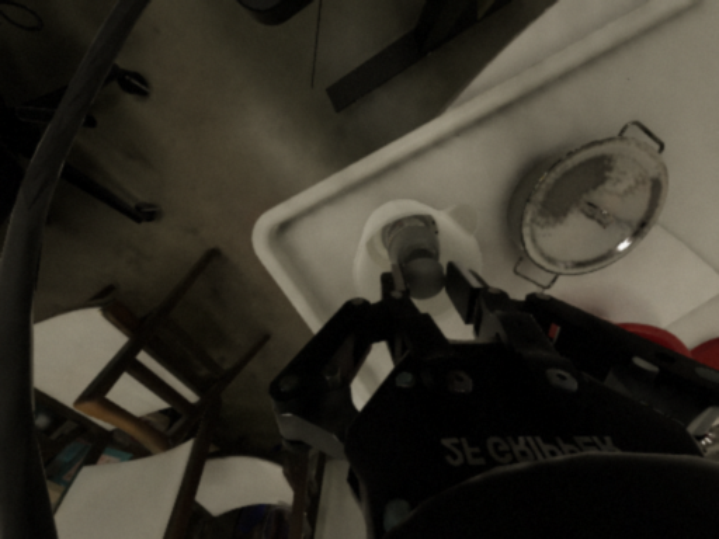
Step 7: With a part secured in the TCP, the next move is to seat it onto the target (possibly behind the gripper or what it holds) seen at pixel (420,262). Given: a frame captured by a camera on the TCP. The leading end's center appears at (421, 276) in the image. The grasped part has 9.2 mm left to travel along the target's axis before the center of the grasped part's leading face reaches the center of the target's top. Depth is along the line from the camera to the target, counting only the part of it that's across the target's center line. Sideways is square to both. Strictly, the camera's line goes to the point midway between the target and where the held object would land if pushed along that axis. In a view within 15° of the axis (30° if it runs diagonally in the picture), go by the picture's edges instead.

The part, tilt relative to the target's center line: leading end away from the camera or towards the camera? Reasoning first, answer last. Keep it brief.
If it were straight, the part would be seen about 28° from end-on
It's seen about 42° from end-on
Its rear end leans 42 - 28 = 14° away from the camera, so its leading end points towards the camera
Answer: towards
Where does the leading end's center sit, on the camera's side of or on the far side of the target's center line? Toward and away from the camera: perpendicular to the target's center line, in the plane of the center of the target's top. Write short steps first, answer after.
Leading end at (421, 276), target at (420, 262)
Gap along the axis ≈ 9.2 mm
Pushed straight on, it lands at (418, 270)
Its miss has a component of 6.0 px away from the camera
Scale that way ≈ 1.31 px/mm
Offset = 6.0 / 1.31 = 4.6 mm
Answer: far side
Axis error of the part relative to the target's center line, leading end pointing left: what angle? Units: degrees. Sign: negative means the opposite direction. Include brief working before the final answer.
Leading end at (421, 276)
10 mm back along its center line: (424, 286)
If it were straight, that would be at (424, 283)
The difference has a component of 1.8 px left
At about 1.63 px/mm, that's 1.8 / 1.63 = 1.1 mm
Its rear end leans asin(1.1 / 10) = 6° that way, so its leading end points right
Answer: -6
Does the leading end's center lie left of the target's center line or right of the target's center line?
left
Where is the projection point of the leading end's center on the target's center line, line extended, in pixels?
(423, 268)
